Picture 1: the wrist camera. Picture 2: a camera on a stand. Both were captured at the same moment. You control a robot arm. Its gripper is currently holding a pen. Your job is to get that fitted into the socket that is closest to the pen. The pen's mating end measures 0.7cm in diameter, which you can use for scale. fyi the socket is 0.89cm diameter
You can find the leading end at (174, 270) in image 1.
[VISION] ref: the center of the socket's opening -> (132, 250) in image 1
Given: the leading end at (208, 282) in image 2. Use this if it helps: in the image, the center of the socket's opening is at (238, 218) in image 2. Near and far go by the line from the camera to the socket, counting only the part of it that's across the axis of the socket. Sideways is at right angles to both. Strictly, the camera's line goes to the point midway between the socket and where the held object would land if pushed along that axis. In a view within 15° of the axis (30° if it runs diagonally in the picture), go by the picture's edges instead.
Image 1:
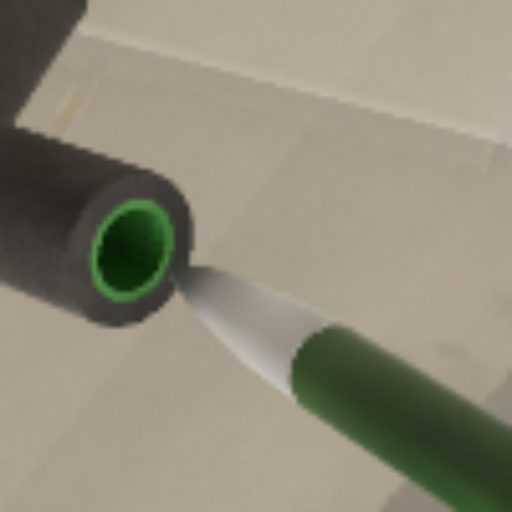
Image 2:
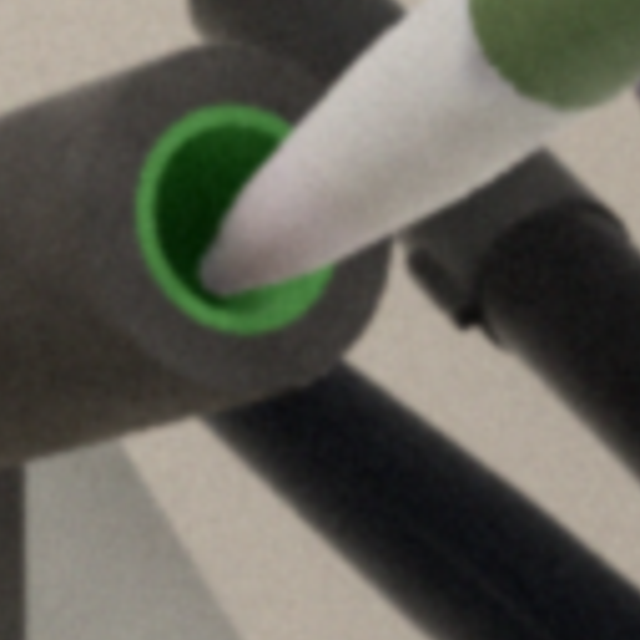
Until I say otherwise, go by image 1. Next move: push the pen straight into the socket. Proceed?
No. Tilt the pen's tail end 6 degrees toward the top of the picture and 11 degrees away from the viewer, pivoting on its leading end. Shift the pen 0.4 cm toward the viewer. Then slide it straight in.
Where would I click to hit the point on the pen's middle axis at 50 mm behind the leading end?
(433, 435)
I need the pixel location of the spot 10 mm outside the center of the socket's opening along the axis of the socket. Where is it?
(194, 273)
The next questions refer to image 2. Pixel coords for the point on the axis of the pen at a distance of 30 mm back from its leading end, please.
(532, 35)
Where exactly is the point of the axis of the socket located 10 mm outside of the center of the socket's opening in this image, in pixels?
(340, 186)
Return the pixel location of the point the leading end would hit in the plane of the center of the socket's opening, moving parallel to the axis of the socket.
(185, 289)
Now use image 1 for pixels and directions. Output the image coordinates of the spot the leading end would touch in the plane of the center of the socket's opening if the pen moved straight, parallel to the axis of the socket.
(160, 264)
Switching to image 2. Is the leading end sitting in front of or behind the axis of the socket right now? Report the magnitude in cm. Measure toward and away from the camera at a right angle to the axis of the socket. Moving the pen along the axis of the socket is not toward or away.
in front, 0.4 cm
